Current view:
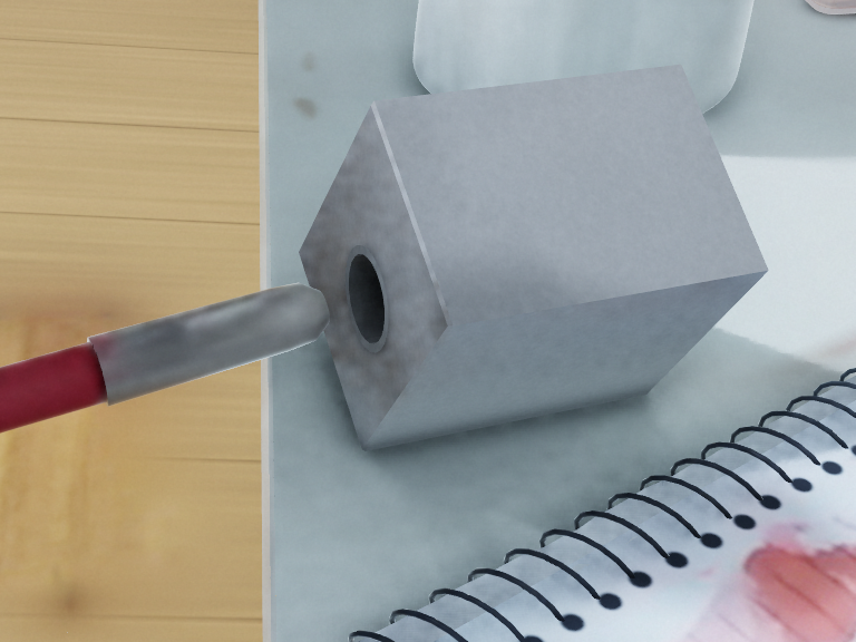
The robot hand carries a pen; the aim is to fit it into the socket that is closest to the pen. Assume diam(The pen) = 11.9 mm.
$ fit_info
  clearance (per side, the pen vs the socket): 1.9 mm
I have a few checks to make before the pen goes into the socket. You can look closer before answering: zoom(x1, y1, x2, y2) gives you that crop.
zoom(120, 170, 470, 520)
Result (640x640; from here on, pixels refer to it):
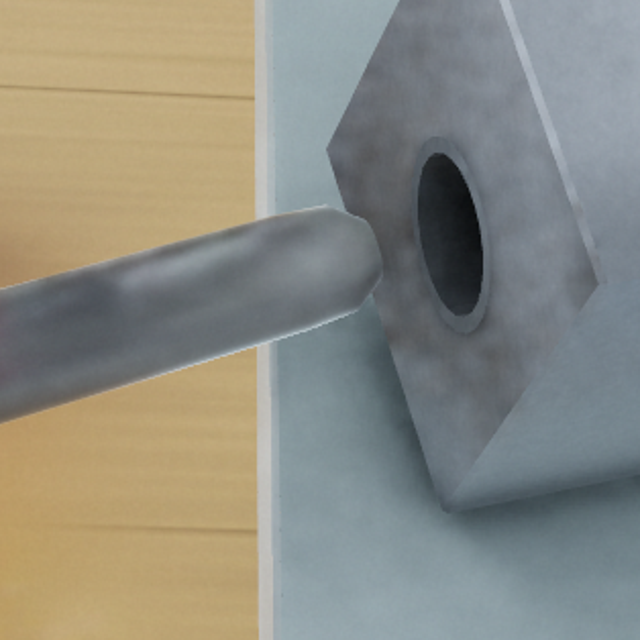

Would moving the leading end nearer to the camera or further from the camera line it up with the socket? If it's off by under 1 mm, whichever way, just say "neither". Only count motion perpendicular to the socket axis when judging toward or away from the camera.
neither

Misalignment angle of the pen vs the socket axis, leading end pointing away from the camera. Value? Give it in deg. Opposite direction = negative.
-5.2

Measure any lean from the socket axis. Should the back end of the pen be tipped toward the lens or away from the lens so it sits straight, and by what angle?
Toward the lens, 5.2°

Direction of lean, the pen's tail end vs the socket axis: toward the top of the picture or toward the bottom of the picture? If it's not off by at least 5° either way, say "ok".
Down

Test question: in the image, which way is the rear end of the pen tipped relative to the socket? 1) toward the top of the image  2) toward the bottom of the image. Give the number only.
2

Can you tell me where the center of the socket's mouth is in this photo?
[449, 235]

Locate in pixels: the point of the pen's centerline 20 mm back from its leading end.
[175, 306]

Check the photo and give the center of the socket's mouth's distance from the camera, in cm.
31.1 cm

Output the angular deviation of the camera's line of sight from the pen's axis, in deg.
75.3

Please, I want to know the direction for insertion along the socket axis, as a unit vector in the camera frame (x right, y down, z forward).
[0.91, -0.16, 0.39]

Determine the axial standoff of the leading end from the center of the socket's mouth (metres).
0.0072

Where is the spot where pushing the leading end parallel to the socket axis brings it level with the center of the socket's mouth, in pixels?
[447, 236]
